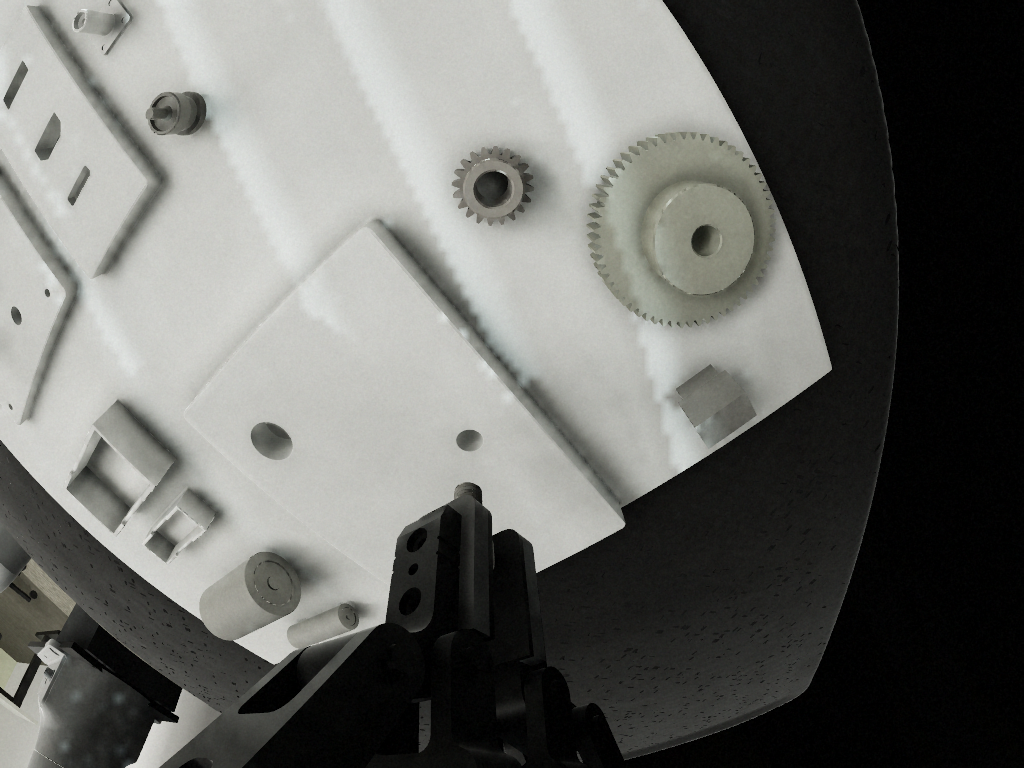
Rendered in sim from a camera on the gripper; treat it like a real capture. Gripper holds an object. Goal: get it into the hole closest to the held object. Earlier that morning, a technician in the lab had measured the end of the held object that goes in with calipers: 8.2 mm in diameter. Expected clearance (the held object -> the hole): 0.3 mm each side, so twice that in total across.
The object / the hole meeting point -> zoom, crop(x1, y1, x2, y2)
crop(410, 390, 530, 510)
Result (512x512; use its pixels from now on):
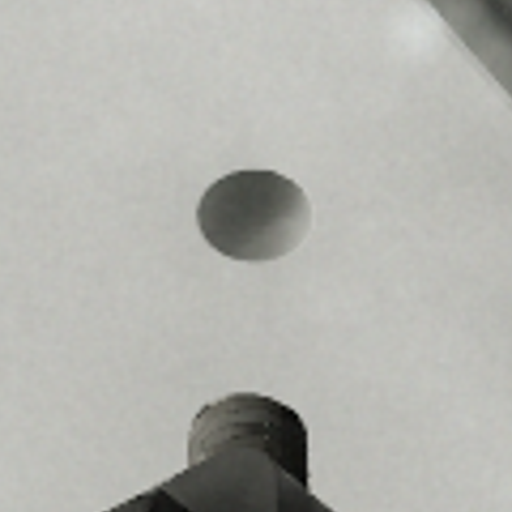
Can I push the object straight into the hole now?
Yes. It's lined up and straight, so slide it straight in.
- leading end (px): [247, 432]
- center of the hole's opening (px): [255, 217]
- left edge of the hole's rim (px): [198, 215]
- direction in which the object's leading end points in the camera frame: [-0.08, -0.51, 0.86]
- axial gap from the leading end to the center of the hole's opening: 25 mm
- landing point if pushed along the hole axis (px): [252, 217]
